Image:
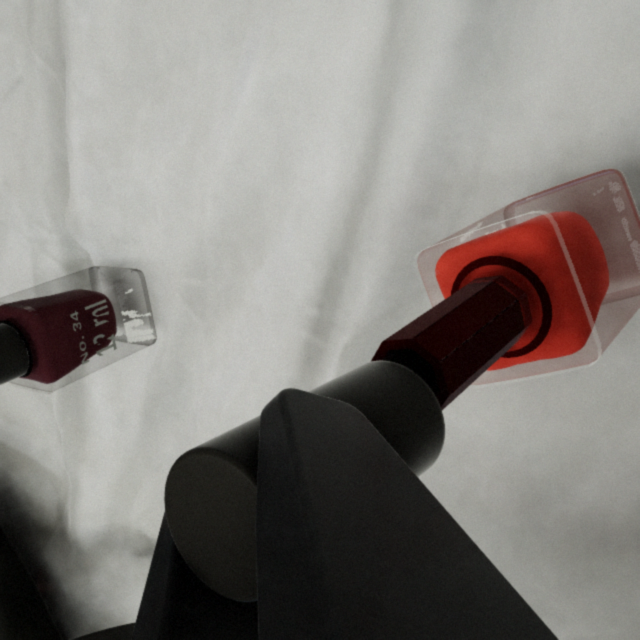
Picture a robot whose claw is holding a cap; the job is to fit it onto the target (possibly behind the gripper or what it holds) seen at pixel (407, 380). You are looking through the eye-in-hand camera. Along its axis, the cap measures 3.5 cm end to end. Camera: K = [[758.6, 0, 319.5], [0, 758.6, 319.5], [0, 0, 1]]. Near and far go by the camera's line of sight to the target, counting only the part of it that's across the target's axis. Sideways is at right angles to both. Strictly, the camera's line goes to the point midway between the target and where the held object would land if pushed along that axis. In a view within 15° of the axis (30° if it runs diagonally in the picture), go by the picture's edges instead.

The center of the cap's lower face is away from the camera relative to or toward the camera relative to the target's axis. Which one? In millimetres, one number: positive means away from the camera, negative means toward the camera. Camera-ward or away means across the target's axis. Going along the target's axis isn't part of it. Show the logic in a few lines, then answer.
Leading end at (390, 418), target at (407, 380)
Gap along the axis ≈ 3.9 mm
Pushed straight on, it lands at (404, 407)
Its miss has a component of 19.4 px away from the camera
Scale that way ≈ 5.52 px/mm
Offset = 19.4 / 5.52 = 3.5 mm
=> +3.5

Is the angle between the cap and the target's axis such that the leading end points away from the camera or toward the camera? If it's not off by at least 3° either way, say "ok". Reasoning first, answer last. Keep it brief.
Leading end at (390, 418)
30 mm back along its center line: (248, 508)
If it were straight, that would be at (251, 535)
The difference has a component of 12.8 px toward the camera
At about 5.61 px/mm, that's 12.8 / 5.61 = 2.3 mm
Its tail end leans asin(2.3 / 30) = 4° that way, so its leading end points away from the camera
=> away

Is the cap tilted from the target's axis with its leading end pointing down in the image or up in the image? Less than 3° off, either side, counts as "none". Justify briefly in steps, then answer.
Leading end at (390, 418)
30 mm back along its center line: (248, 508)
If it were straight, that would be at (251, 535)
The difference has a component of 22.8 px up in the image
At about 9.39 px/mm, that's 22.8 / 9.39 = 2.4 mm
Its tail end leans asin(2.4 / 30) = 5° that way, so its leading end points down in the image
=> down
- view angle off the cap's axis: 37°
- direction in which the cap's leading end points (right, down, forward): [0.58, -0.22, 0.78]
